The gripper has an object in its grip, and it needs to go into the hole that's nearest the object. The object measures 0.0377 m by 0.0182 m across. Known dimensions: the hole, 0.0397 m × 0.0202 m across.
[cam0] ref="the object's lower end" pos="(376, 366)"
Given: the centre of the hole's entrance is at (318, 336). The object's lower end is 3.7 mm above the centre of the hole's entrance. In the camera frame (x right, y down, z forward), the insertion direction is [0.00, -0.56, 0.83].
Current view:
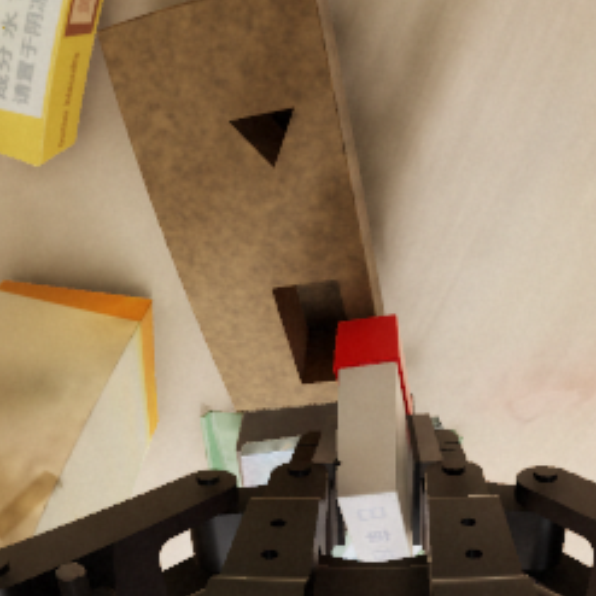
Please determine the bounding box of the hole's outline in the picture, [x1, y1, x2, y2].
[271, 279, 360, 384]
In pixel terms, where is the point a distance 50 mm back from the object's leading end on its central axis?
(378, 488)
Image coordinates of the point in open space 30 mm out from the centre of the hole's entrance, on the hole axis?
(310, 404)
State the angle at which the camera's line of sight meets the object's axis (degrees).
38 deg
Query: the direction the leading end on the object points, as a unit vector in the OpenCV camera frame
[0.01, -0.50, 0.86]
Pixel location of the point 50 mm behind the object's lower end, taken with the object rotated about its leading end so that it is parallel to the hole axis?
(380, 497)
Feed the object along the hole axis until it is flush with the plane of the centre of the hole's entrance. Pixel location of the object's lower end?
(376, 358)
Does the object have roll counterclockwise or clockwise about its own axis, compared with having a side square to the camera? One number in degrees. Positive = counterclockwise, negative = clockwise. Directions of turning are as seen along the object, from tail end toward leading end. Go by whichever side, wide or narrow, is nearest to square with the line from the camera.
9
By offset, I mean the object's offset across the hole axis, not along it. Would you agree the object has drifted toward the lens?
No
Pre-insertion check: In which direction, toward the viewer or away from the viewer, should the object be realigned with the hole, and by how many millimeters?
Toward the viewer, 8.5 mm
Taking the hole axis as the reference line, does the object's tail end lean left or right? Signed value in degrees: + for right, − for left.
-1
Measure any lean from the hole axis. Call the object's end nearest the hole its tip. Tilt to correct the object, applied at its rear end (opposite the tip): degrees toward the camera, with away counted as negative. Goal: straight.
-4°
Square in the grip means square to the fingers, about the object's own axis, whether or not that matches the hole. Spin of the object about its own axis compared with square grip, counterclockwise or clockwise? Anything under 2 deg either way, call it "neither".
Counterclockwise
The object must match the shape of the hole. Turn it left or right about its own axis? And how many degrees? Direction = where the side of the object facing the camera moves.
Right, 1 deg
